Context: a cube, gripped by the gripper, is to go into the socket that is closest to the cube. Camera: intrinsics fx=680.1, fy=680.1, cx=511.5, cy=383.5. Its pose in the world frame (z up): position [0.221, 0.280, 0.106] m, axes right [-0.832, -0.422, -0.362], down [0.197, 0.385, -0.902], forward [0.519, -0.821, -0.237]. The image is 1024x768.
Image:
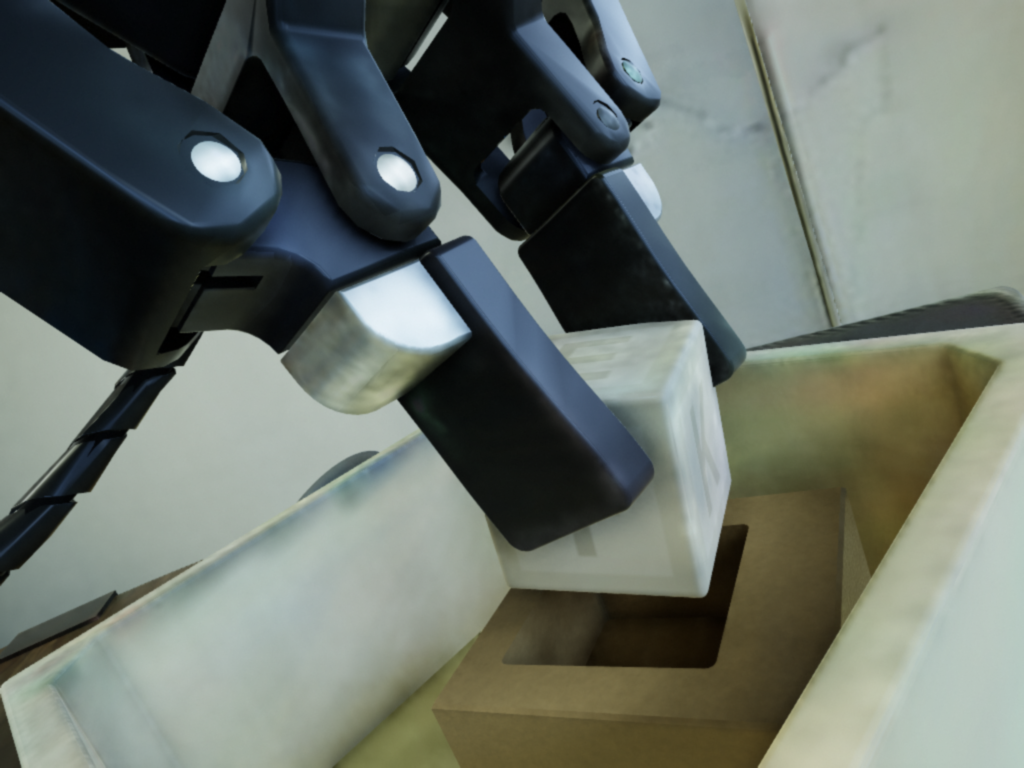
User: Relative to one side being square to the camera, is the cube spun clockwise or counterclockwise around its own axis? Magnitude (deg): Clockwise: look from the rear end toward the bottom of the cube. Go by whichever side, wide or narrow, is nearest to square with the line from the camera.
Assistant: 21 deg clockwise
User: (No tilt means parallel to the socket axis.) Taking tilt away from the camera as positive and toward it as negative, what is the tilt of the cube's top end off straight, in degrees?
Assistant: -5°
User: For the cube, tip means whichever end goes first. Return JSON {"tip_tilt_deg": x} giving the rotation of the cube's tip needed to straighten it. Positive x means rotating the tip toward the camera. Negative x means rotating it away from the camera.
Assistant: {"tip_tilt_deg": 5}
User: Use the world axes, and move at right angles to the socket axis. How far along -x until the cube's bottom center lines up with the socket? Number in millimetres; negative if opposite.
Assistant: 1
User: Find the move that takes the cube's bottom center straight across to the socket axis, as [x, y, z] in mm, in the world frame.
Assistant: [-0.7, 6.3, 0.0]
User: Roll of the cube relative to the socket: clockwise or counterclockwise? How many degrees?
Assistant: 2 deg counterclockwise
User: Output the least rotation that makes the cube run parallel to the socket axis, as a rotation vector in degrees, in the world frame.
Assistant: [1, 8, 0]
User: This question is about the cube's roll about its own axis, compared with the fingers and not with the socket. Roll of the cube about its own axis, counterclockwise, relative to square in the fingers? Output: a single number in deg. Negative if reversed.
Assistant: 13
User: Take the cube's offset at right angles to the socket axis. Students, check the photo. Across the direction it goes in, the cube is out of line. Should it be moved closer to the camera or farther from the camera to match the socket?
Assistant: Closer
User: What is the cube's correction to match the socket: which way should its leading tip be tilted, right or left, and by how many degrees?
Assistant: Right, 6 degrees
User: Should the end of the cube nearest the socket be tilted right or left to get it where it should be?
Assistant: right
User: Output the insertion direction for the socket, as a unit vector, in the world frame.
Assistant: [0.00, 0.00, -1.00]
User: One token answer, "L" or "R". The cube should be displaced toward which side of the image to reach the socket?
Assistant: L
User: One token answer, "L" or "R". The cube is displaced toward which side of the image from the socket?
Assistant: R
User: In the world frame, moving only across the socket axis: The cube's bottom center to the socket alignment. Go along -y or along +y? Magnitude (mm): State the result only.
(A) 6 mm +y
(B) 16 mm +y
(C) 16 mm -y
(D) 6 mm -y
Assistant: A
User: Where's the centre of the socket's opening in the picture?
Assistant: (630,590)
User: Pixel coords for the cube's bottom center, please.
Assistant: (625,533)
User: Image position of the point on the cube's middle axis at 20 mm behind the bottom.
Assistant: (598,421)
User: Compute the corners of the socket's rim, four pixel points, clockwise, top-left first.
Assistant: (574,539), (749,523), (714,668), (498,664)
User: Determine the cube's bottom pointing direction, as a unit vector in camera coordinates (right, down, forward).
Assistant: [0.25, 0.91, 0.32]
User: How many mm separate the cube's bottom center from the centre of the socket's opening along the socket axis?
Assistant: 6 mm
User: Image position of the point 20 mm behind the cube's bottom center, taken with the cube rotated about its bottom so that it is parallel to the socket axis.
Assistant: (582,422)
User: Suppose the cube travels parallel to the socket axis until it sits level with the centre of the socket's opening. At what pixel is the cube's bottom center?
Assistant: (637,566)
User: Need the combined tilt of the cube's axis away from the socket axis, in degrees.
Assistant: 8
